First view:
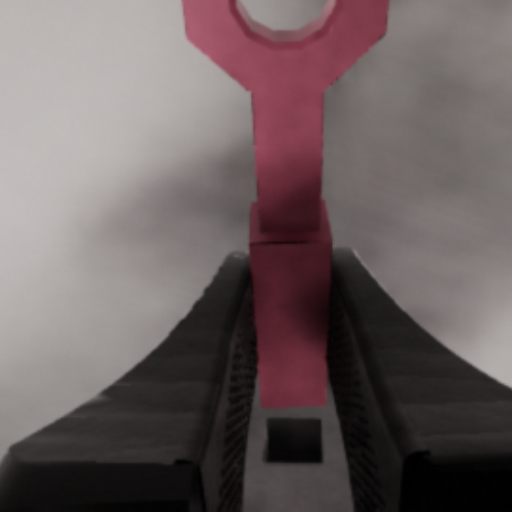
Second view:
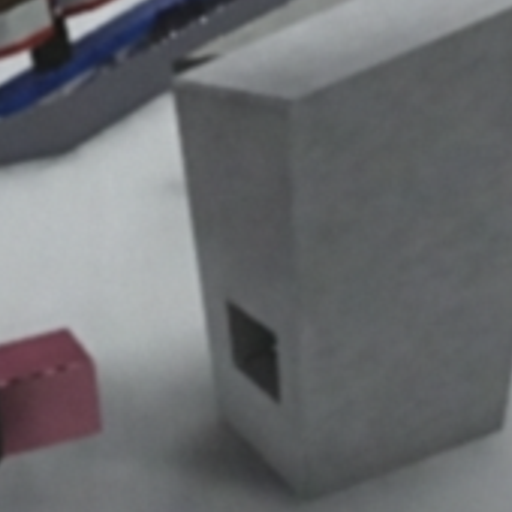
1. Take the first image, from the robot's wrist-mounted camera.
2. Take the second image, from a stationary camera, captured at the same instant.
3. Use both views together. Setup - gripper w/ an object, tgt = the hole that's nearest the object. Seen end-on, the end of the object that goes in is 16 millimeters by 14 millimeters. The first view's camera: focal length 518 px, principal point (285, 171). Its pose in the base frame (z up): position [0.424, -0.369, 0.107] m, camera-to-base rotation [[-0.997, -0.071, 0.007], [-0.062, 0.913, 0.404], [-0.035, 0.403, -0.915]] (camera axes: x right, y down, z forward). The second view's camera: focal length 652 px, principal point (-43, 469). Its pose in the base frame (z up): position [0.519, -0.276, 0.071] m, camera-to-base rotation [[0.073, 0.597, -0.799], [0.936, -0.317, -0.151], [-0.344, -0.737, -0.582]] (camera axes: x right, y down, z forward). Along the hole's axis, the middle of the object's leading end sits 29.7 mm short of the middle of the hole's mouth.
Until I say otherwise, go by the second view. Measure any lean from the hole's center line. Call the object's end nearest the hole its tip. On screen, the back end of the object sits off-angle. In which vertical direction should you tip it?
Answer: Down
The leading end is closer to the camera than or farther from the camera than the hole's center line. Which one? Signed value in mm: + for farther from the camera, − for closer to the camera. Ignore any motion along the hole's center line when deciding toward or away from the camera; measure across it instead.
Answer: -3.7
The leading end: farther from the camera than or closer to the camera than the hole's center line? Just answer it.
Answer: Closer
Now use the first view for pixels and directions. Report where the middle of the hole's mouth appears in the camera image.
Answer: (293, 439)
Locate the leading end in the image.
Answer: (292, 382)
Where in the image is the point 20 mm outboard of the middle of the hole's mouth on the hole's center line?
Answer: (291, 388)
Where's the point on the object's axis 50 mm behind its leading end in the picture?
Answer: (289, 227)
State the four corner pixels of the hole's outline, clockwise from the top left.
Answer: (266, 417), (321, 418), (322, 463), (262, 462)
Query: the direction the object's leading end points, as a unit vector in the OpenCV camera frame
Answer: [0.02, 0.85, 0.53]
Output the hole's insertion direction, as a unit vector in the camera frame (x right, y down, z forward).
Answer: [0.03, 0.92, 0.40]
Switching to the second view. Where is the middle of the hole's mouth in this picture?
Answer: (252, 351)
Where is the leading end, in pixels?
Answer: (85, 378)
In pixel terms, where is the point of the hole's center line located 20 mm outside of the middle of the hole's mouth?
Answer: (146, 393)
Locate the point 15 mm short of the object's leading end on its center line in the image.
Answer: (2, 399)
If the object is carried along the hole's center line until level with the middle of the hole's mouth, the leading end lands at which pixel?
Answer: (247, 312)
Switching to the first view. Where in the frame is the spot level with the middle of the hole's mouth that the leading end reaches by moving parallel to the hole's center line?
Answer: (294, 463)
